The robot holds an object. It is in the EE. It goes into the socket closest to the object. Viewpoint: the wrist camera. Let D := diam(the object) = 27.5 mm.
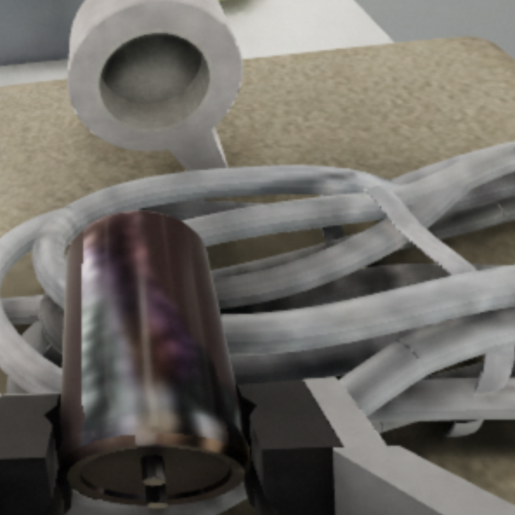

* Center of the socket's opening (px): [153, 84]
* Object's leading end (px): [135, 253]
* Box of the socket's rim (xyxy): [99, 33, 209, 128]
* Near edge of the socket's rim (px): [148, 33]
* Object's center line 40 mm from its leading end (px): [154, 472]
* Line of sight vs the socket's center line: 32°
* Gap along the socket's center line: 58.5 mm
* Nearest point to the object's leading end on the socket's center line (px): [180, 240]
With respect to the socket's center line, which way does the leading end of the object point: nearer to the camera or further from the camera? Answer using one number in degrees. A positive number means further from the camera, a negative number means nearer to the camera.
-1
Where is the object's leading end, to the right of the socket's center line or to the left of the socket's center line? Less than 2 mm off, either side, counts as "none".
Left
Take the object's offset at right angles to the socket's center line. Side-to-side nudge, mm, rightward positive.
9.2 mm
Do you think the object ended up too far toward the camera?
No
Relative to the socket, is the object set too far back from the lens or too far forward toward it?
Too far back from the lens, 2.5 mm.
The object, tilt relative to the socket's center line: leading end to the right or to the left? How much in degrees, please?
0°
